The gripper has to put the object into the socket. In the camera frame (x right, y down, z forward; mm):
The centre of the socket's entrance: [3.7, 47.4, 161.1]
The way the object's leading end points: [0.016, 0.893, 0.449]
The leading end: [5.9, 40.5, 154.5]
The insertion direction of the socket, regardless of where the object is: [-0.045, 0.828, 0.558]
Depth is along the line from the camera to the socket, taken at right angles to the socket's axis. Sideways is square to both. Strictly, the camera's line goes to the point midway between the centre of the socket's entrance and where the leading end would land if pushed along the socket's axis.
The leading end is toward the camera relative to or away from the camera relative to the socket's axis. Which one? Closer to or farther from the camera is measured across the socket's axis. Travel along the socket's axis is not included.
toward

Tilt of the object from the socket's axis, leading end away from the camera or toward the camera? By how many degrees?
7 degrees toward

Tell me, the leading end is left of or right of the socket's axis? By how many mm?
1.9 mm right
